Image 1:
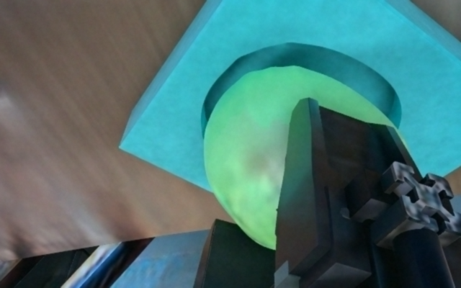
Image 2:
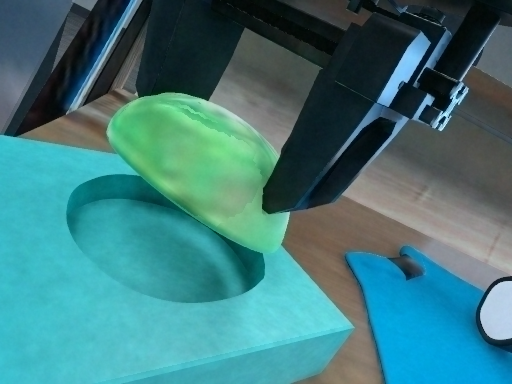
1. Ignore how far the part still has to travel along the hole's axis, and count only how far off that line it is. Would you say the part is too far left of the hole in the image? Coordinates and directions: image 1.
No
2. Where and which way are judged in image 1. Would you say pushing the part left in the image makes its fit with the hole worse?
No
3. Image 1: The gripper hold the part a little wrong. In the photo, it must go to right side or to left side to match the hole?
Left side
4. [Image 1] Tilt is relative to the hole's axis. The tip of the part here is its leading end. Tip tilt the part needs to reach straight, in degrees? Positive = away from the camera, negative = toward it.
-10.0°
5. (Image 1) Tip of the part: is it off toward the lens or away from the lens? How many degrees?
Away from the lens, 10.0°
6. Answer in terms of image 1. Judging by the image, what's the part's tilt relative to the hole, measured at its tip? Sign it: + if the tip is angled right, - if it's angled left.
18.4°
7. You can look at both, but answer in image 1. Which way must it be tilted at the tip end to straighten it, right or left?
left
